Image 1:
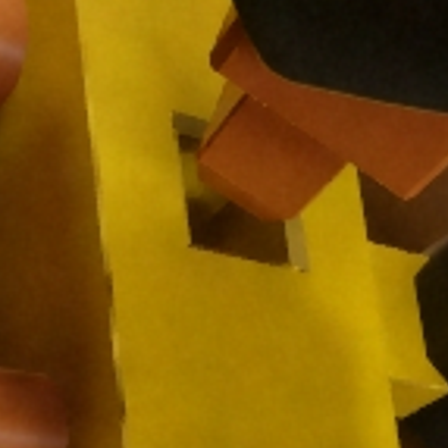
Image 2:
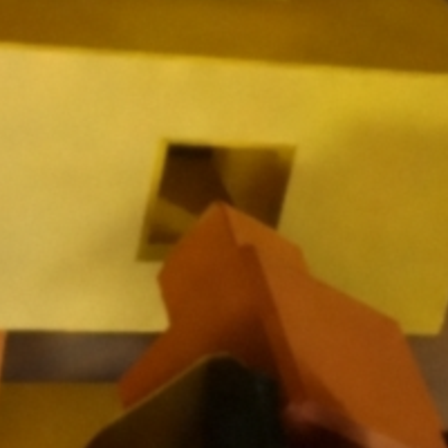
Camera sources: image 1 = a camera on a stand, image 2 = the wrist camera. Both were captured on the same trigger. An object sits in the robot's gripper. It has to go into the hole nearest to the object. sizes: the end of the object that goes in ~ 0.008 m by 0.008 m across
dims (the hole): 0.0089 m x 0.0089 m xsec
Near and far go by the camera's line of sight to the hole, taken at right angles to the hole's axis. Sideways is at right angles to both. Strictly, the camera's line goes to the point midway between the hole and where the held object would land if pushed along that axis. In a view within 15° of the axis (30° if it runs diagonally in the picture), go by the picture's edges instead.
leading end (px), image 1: (240, 173)
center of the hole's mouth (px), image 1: (242, 193)
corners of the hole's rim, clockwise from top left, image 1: (178, 119), (286, 150), (303, 265), (193, 240)
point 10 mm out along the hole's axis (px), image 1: (322, 123)
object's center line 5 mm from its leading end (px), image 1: (274, 133)
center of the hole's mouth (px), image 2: (216, 203)
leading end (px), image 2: (221, 239)
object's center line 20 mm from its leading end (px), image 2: (279, 418)
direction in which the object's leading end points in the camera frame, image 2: [-0.26, -0.60, 0.76]
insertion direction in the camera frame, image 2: [-0.31, -0.52, 0.79]
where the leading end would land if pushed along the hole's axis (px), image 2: (213, 222)
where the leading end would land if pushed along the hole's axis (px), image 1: (222, 189)
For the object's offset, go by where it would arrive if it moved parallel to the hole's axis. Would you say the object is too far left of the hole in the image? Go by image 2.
Yes
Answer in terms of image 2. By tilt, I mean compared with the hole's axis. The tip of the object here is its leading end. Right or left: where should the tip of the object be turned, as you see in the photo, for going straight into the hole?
left
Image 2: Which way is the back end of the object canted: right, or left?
It's canted left.
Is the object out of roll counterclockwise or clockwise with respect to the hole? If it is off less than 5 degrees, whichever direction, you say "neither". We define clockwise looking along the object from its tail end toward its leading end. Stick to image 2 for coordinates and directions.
clockwise
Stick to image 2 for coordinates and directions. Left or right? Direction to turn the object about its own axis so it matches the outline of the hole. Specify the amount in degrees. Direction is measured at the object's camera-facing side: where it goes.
left, 26 degrees
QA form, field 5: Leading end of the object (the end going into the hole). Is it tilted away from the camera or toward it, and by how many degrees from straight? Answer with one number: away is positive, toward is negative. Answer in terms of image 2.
-3°
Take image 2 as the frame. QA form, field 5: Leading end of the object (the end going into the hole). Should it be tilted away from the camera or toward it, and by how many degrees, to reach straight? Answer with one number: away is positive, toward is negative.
3°
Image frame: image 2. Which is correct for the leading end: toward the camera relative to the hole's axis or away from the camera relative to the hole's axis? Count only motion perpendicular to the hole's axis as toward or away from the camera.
away
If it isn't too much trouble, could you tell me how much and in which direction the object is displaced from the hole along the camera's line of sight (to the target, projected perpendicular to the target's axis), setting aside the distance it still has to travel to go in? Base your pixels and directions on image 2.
1.5 mm away from the camera
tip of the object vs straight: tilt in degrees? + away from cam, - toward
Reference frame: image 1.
+2°
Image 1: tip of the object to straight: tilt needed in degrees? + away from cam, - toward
-2°
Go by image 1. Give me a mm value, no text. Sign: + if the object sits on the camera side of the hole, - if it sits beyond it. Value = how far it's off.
1.3
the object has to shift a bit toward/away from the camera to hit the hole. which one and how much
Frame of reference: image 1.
away, 1.3 mm
